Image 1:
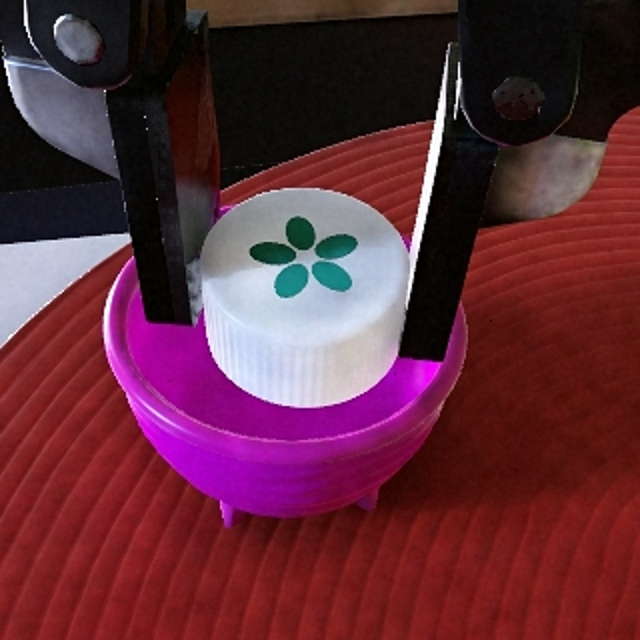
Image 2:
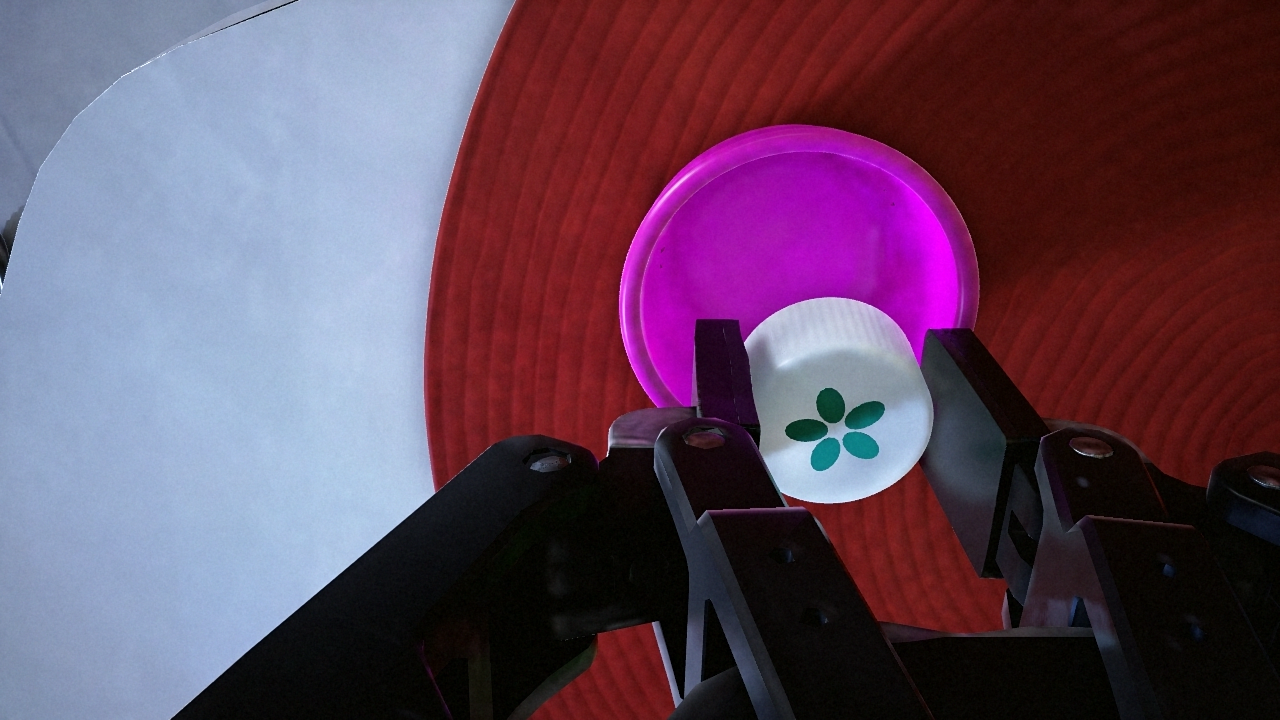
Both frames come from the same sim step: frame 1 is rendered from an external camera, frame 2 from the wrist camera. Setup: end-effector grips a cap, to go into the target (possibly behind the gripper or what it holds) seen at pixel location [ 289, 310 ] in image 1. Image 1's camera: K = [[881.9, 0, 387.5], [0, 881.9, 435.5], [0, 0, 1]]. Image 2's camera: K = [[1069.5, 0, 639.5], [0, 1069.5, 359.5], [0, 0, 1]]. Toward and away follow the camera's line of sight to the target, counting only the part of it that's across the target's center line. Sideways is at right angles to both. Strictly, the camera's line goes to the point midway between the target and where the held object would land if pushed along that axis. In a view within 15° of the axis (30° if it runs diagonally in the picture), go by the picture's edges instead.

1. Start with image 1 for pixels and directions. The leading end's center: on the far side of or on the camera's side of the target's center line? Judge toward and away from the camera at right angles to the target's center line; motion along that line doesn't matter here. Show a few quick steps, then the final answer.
Image 1: leading end at (305, 330), target at (289, 310)
Image 2: leading end at (822, 374), target at (799, 311)
Let g be the gap along the axis, d the offset away from image 1's camera, and s the offset to the right in image 1
s ≈ 2.6 mm
In image 1 it looks -3.1 mm out along the axis: 0.72 g + 0.69 d - 0.01 s = -3.1
In image 2 it looks 11.0 mm out along the axis: 0.4 g - 0.89 d + 0.23 s = 11.0
Solving: g = 4.8 mm, d = -9.5 mm
So: Camera's side

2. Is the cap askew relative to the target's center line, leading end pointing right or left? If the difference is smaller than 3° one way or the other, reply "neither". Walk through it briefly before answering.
Leading end at (305, 330)
10 mm back along its center line: (306, 286)
If it were straight, that would be at (306, 281)
The difference has a component of 0.8 px left
At about 6.95 px/mm, that's 0.8 / 6.95 = 0.1 mm
Its back end leans asin(0.1 / 10) = 1° that way, so its leading end points right
So: neither

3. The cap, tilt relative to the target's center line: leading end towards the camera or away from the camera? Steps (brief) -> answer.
If it were straight, the cap would be seen about 45° from end-on
It's seen about 39° from end-on
Its back end leans 45 - 39 = 6° towards the camera, so its leading end points away from the camera
So: Away

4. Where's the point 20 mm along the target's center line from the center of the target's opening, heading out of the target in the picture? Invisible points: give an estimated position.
(290, 210)

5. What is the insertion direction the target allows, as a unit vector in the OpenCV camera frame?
[-0.10, 0.62, 0.78]

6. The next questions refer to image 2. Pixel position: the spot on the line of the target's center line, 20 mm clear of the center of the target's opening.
(817, 362)

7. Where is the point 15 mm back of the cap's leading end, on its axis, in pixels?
(836, 426)

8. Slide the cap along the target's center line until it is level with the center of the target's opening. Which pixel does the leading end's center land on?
(817, 362)

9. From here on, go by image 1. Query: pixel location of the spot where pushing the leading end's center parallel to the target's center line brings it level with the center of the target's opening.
(304, 352)
